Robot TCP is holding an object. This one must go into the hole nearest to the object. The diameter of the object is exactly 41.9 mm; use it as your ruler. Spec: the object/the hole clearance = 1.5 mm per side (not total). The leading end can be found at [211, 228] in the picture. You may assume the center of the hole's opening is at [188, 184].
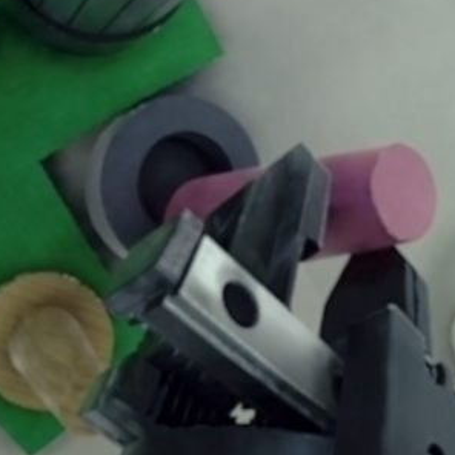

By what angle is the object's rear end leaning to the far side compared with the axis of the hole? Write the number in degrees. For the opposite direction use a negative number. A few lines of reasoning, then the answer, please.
Leading end at [211, 228]
50 mm back along its center line: [280, 215]
If it were straight, that would be at [283, 234]
The difference has a component of 3.0 px to the near side
At about 2.48 px/mm, that's 3.0 / 2.48 = 1.2 mm
Its rear end leans asin(1.2 / 50) = 1° that way, so its leading end points to the far side
Answer: -1
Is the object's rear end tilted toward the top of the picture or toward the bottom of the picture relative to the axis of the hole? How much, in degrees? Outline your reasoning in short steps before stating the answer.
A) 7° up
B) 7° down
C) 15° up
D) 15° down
Leading end at [211, 228]
50 mm back along its center line: [280, 215]
If it were straight, that would be at [283, 234]
The difference has a component of 19.6 px toward the top of the picture
At about 3.08 px/mm, that's 19.6 / 3.08 = 6.4 mm
Its rear end leans asin(6.4 / 50) = 7° that way, so its leading end points toward the bottom of the picture
Answer: A
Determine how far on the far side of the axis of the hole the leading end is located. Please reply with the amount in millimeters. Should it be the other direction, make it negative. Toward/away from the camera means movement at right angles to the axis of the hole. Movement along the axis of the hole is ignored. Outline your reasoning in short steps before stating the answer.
Leading end at [211, 228], hole at [188, 184]
Gap along the axis ≈ 7.2 mm
Pushed straight in, it lands at [202, 227]
Its miss has a component of 15.1 px to the far side
Scale that way ≈ 2.14 px/mm
Offset = 15.1 / 2.14 = 7.1 mm
Answer: 7.1
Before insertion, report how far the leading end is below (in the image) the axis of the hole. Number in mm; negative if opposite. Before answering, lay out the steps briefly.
Leading end at [211, 228], hole at [188, 184]
Gap along the axis ≈ 7.2 mm
Pushed straight in, it lands at [202, 227]
Its miss has a component of 42.6 px toward the bottom of the picture
Scale that way ≈ 2.39 px/mm
Offset = 42.6 / 2.39 = 17.8 mm
Answer: 17.8
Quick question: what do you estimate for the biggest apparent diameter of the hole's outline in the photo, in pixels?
108 px
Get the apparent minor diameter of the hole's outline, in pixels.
97 px
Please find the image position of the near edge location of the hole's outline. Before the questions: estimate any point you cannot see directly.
[137, 182]
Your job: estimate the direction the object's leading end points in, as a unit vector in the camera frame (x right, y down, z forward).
[-0.52, 0.09, 0.85]
